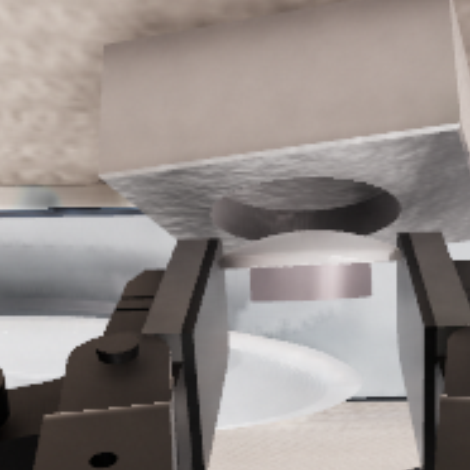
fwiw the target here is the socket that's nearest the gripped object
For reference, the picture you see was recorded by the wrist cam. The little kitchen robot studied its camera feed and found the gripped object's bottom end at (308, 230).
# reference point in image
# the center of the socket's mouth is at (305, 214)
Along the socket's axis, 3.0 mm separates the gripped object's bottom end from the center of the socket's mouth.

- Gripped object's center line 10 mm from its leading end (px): (311, 293)
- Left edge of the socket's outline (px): (211, 217)
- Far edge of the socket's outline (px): (306, 245)
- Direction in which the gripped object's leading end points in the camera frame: [-0.05, -1.00, 0.04]
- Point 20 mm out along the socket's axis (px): (309, 336)
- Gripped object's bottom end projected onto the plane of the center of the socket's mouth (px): (307, 212)
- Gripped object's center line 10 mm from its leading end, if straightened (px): (310, 291)
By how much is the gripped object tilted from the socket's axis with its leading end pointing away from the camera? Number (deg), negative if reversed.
-17
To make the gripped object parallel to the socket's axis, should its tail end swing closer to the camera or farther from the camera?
Closer
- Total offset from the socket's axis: 1 mm
